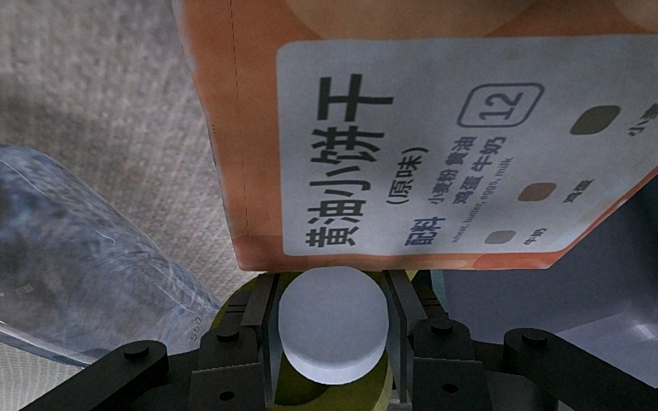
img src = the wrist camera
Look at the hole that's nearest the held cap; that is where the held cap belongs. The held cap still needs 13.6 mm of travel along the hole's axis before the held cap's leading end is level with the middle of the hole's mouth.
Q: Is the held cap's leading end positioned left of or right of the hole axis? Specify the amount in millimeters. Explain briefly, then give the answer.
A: Leading end at (333, 333), hole at (292, 352)
Gap along the axis ≈ 13.6 mm
Pushed straight in, it lands at (339, 344)
Its miss has a component of 47.1 px right
Scale that way ≈ 3.0 px/mm
Offset = 47.1 / 3.0 = 15.7 mm
Final answer: right, 15.7 mm
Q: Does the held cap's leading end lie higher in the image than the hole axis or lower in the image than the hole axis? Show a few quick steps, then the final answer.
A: Leading end at (333, 333), hole at (292, 352)
Gap along the axis ≈ 13.6 mm
Pushed straight in, it lands at (339, 344)
Its miss has a component of 6.8 px up in the image
Scale that way ≈ 3.08 px/mm
Offset = 6.8 / 3.08 = 2.2 mm
Final answer: higher
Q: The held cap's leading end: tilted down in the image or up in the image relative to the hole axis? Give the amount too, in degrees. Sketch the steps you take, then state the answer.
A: Leading end at (333, 333)
10 mm back along its center line: (333, 319)
If it were straight, that would be at (328, 324)
The difference has a component of 4.9 px up in the image
At about 3.42 px/mm, that's 4.9 / 3.42 = 1.4 mm
Its back end leans asin(1.4 / 10) = 8° that way, so its leading end points down in the image
Final answer: down, 8°
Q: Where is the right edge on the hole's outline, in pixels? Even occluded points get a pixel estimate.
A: (342, 351)
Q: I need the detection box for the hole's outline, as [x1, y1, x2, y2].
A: [244, 304, 342, 406]
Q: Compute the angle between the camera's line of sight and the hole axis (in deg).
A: 18°
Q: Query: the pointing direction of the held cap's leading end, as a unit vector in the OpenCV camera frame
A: [0.02, 0.61, 0.79]
